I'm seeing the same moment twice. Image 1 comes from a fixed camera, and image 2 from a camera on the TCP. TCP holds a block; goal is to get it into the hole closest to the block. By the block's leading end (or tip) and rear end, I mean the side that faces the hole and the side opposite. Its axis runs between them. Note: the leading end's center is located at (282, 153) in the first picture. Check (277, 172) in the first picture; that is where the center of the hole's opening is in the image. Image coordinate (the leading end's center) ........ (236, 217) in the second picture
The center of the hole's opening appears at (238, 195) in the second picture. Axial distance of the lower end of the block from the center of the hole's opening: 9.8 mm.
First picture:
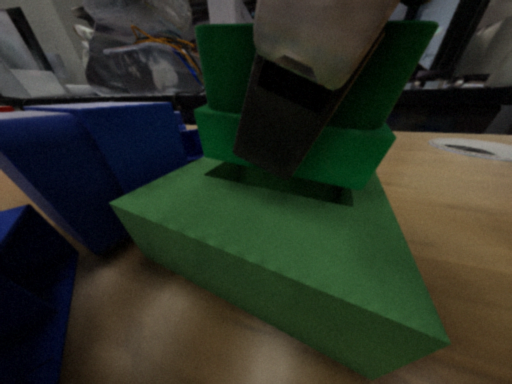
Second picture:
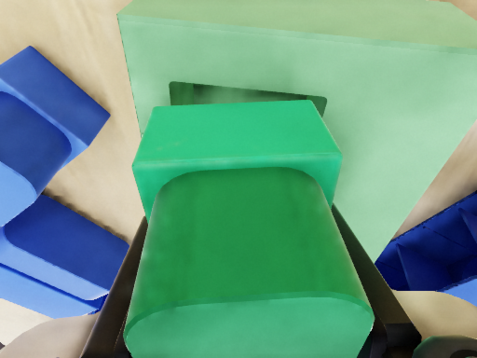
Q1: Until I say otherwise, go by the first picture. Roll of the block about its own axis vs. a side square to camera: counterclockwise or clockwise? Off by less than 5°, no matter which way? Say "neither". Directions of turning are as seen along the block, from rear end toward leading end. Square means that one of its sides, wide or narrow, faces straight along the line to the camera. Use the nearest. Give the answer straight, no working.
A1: clockwise
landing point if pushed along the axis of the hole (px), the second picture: (240, 190)
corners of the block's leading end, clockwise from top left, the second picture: (150, 106), (313, 99), (287, 283), (190, 290)
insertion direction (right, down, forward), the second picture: [0.09, -0.69, 0.72]
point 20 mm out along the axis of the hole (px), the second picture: (230, 256)
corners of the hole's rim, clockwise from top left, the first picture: (202, 175), (237, 153), (349, 169), (353, 207)
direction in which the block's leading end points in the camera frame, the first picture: [-0.02, 0.73, 0.68]
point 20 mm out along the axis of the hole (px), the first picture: (279, 129)
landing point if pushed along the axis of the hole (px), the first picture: (280, 173)
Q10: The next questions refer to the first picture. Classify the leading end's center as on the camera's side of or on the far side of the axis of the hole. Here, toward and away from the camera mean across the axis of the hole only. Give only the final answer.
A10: camera's side
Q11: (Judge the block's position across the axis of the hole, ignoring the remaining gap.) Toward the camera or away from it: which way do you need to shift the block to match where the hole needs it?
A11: Away
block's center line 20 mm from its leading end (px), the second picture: (241, 288)
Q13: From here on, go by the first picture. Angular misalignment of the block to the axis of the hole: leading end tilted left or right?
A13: left
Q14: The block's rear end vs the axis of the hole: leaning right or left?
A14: right
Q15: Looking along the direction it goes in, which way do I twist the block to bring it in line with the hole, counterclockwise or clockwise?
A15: Twist it 5° clockwise.
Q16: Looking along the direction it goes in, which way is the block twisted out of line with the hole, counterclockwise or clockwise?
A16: It's twisted 5° counterclockwise out of line.
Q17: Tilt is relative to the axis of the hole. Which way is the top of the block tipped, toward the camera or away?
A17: toward
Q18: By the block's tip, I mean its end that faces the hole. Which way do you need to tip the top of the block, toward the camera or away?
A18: away
